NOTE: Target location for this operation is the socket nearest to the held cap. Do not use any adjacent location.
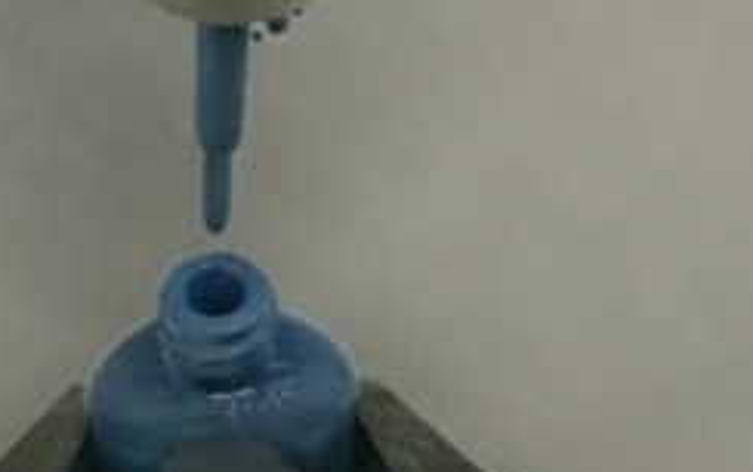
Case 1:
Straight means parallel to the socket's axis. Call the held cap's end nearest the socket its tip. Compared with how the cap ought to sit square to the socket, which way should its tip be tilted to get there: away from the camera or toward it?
Toward it
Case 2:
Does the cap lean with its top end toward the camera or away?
toward
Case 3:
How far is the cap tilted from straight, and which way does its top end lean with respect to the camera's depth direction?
3 degrees, top end toward the camera
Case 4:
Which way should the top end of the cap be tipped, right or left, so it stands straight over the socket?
It should be tipped left.
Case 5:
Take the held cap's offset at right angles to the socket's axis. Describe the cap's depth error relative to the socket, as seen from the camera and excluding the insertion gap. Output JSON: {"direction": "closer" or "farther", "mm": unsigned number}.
{"direction": "farther", "mm": 3.2}
